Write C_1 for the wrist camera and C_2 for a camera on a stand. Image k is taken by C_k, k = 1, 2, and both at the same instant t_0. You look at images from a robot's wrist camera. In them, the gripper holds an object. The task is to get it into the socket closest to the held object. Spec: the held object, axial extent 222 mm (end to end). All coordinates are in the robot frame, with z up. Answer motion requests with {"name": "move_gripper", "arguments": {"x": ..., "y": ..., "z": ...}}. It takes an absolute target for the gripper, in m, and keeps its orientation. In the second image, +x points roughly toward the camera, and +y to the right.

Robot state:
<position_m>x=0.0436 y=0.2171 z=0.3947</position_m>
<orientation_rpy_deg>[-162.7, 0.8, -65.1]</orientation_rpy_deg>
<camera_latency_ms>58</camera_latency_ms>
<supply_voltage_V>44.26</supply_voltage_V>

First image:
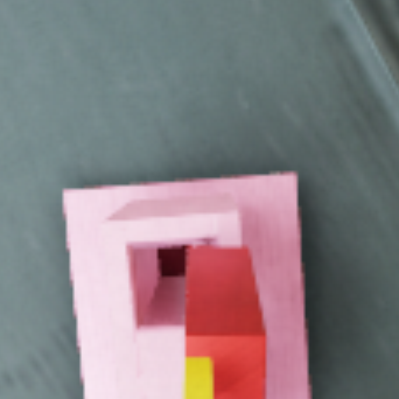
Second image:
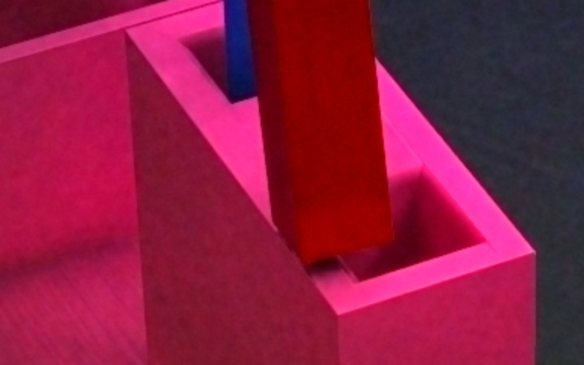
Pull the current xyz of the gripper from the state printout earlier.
x=0.0436 y=0.2171 z=0.3947
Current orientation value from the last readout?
[-162.7, 0.8, -65.1]
